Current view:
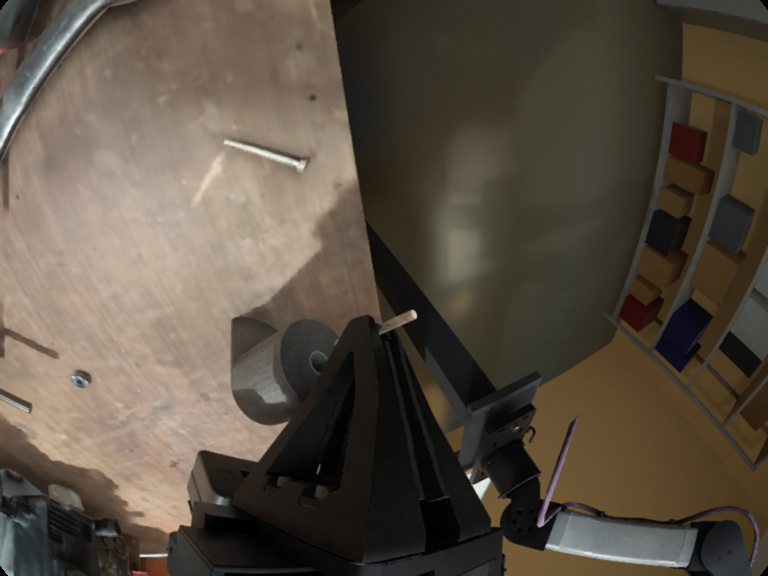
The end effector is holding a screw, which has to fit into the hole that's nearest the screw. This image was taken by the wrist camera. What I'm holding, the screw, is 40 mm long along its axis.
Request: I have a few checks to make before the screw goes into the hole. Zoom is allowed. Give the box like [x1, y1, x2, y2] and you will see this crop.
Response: [290, 310, 390, 410]
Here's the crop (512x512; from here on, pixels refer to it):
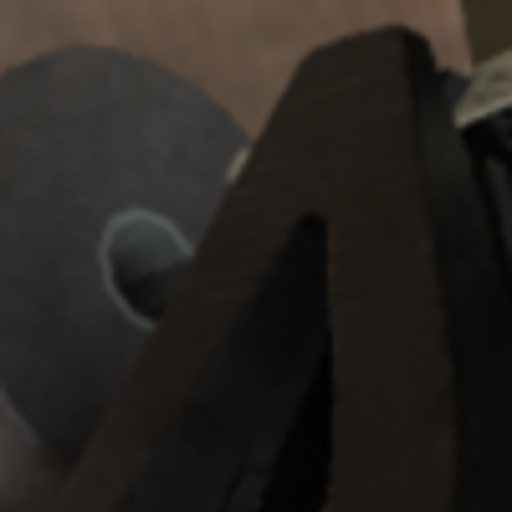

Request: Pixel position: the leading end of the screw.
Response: (258, 188)

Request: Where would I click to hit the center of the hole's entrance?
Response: (152, 271)

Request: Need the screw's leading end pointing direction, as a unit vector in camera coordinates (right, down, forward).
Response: [-0.70, 0.39, 0.60]

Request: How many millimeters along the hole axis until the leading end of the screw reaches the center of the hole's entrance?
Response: 17.1 mm

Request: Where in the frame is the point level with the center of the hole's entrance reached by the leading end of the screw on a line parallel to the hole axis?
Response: (127, 250)

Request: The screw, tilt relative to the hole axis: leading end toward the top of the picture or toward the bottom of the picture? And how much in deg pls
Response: 1° up

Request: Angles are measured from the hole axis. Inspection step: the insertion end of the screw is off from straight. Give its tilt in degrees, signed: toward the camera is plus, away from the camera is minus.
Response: -7°

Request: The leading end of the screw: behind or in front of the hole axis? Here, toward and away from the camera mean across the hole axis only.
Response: in front

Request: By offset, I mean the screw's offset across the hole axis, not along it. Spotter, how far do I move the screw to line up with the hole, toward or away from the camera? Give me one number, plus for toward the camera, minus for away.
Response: -1.7 mm
